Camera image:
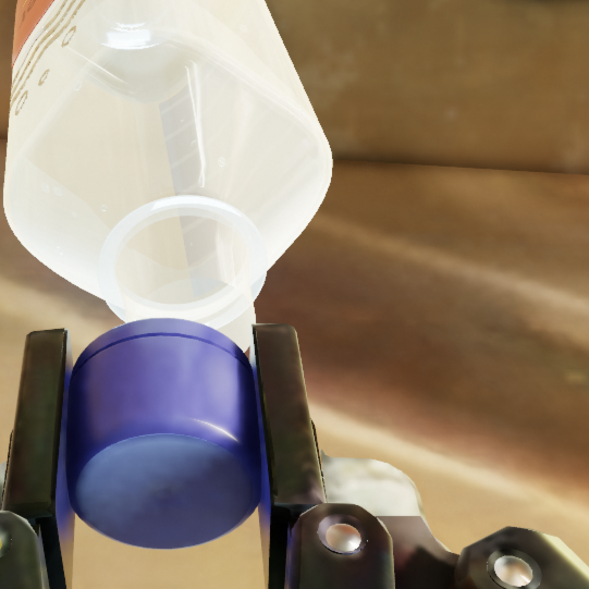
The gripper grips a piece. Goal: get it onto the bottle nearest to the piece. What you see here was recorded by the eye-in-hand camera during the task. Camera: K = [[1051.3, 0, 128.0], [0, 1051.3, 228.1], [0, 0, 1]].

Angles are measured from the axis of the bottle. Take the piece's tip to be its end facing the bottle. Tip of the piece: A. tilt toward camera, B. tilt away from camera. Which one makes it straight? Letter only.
B
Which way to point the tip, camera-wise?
Away from the camera.
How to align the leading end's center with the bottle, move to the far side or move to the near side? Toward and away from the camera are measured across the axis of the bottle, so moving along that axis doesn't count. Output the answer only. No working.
Far side
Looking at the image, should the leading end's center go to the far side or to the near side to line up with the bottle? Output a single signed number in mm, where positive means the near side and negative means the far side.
-8.8
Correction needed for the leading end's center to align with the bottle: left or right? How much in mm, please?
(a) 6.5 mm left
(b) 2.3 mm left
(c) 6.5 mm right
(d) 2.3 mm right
c
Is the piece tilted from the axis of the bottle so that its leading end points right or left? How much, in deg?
Right, 5°
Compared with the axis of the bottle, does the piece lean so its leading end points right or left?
Right
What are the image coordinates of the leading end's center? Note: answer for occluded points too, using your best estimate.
(162, 383)
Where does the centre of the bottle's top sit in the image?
(193, 329)
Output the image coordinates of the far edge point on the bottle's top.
(200, 377)
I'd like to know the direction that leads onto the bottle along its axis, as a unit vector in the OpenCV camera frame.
[-0.06, -0.55, 0.83]
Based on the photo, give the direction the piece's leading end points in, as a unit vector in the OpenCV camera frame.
[0.01, -0.60, 0.80]
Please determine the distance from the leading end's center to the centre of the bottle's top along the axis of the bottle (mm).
22.6 mm
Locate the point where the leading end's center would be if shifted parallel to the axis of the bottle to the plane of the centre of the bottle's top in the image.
(151, 296)
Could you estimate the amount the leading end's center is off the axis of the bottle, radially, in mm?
11.0 mm
